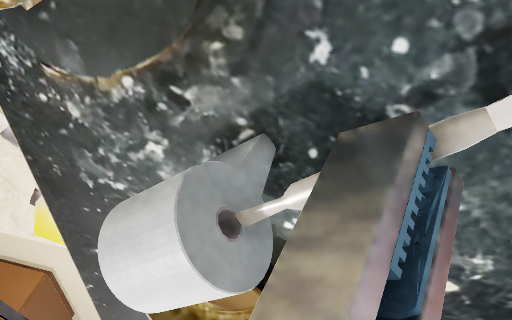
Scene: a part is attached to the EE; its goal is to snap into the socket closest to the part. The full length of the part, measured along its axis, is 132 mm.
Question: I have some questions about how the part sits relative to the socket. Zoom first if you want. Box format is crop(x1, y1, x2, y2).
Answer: crop(190, 190, 300, 300)
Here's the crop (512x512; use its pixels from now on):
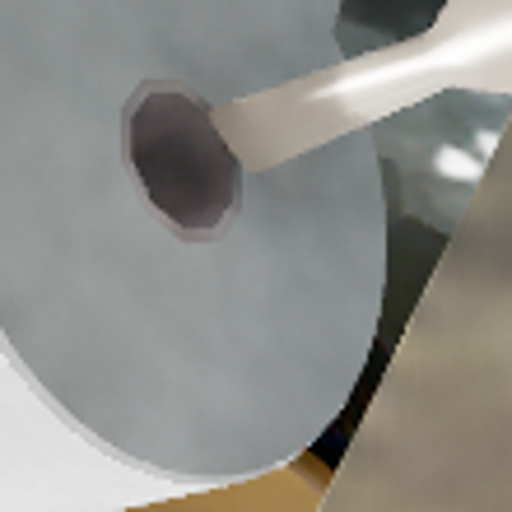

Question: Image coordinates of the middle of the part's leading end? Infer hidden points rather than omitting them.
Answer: (231, 142)

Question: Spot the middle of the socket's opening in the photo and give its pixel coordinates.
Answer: (182, 159)

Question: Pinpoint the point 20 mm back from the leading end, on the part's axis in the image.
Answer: (462, 49)

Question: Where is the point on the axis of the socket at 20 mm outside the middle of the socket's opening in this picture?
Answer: (396, 82)

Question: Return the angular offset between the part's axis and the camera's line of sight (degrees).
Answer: 55°

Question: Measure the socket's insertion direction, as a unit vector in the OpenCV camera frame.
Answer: [-0.73, 0.33, 0.60]

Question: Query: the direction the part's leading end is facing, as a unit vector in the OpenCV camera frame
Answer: [-0.78, 0.37, 0.51]

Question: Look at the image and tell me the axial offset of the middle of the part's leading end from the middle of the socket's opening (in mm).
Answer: 3.5 mm

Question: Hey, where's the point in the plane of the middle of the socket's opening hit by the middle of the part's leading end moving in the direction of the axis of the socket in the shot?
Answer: (196, 155)

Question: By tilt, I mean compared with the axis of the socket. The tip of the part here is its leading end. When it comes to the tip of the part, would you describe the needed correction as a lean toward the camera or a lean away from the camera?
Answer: Away

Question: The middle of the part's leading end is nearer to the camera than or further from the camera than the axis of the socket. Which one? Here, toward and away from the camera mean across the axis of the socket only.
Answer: Further

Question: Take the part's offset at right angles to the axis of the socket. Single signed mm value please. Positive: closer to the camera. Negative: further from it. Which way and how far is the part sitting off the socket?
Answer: -1.5

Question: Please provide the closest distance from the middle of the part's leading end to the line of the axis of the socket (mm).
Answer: 1.5 mm
